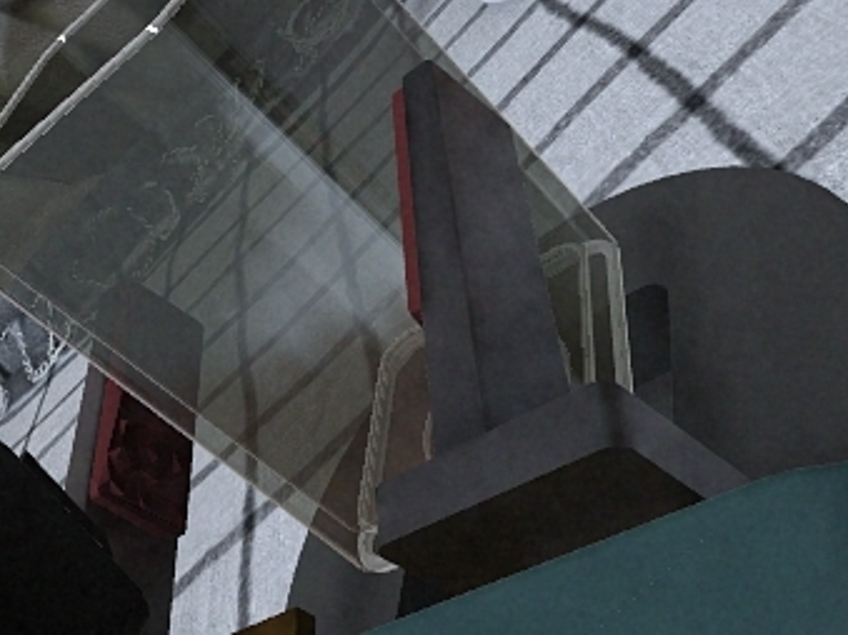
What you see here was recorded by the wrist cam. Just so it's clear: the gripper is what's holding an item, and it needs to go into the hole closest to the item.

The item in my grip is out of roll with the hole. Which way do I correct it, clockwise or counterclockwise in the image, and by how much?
Clockwise, by 3.0°.
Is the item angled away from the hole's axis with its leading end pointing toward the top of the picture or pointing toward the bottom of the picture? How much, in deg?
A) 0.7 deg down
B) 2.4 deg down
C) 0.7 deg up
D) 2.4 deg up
B
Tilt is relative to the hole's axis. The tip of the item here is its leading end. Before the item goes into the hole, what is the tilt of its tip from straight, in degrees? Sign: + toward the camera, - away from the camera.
-4.4°
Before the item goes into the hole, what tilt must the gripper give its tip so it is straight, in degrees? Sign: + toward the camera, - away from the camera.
+4.4°
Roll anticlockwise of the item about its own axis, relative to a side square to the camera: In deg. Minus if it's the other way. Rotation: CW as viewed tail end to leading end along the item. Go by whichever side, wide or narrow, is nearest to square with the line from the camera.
-33.9
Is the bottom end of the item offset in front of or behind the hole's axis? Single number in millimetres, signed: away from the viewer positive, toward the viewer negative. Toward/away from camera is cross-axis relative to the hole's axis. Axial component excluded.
6.7
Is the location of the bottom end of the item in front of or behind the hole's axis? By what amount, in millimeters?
behind, 6.7 mm
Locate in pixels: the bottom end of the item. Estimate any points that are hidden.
(496, 404)
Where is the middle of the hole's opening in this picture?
(532, 458)
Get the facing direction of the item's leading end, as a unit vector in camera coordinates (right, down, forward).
[0.71, 0.66, 0.27]
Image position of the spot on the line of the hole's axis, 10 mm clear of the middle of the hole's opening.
(489, 423)
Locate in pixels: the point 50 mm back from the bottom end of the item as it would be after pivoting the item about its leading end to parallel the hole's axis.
(279, 221)
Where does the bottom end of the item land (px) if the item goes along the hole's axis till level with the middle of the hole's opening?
(527, 429)
